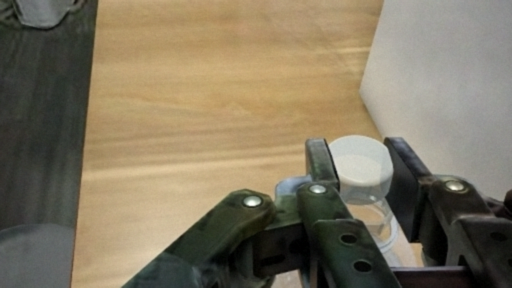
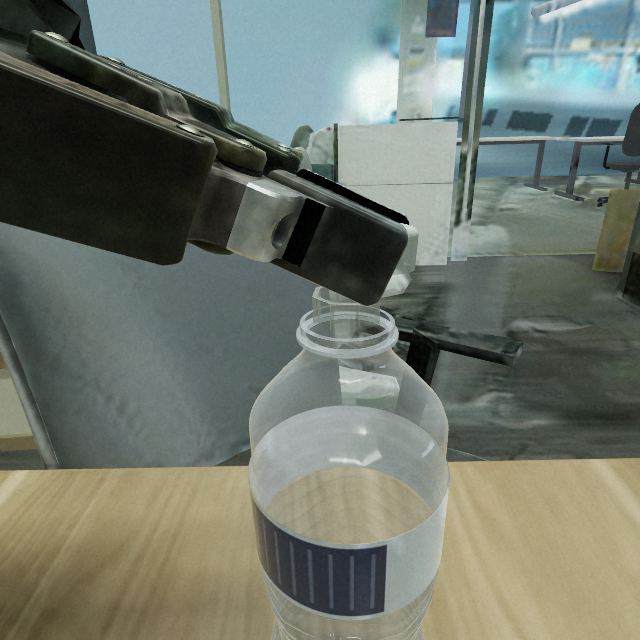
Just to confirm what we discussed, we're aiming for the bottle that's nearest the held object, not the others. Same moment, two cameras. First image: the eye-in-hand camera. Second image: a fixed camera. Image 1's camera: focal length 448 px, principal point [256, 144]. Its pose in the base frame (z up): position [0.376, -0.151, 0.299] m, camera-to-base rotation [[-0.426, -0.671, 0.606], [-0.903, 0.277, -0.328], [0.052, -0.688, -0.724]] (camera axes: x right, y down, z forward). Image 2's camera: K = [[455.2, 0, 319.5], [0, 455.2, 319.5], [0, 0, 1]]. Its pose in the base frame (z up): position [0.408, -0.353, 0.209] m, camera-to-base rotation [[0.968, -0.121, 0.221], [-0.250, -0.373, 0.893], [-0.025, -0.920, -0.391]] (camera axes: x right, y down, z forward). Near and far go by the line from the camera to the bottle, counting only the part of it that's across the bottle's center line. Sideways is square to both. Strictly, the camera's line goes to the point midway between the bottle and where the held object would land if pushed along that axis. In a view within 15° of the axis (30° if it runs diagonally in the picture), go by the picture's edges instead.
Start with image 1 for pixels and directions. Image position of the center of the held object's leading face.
[355, 178]
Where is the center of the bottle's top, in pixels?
[368, 203]
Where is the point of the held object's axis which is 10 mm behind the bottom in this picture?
[358, 159]
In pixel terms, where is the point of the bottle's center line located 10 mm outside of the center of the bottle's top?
[374, 186]
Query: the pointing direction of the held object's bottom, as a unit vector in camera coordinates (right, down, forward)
[0.04, 0.73, 0.68]
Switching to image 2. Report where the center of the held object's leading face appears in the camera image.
[370, 264]
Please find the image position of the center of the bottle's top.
[346, 292]
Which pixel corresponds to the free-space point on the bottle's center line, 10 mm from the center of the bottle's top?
[346, 258]
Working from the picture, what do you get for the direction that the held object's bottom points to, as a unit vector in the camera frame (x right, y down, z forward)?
[-0.05, 0.95, 0.32]
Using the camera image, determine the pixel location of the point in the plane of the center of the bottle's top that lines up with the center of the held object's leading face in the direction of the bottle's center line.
[369, 287]
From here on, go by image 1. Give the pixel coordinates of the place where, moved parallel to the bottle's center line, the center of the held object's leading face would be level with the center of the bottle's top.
[351, 189]
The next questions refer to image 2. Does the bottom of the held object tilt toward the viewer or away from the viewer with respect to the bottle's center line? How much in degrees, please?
toward, 5 degrees
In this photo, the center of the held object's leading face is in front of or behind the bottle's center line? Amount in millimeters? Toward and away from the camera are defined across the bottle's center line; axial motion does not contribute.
behind, 4.6 mm
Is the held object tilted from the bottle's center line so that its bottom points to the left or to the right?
left
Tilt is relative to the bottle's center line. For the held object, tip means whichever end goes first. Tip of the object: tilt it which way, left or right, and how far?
4° to the right
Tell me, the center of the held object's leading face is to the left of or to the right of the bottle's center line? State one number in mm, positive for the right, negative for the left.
6.5
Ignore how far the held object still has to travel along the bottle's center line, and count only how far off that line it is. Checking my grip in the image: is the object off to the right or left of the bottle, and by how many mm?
Right, 6.5 mm
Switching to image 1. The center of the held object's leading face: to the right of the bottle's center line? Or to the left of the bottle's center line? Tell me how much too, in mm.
left, 7.3 mm
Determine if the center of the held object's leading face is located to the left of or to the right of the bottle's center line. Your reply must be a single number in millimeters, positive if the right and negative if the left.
-7.3
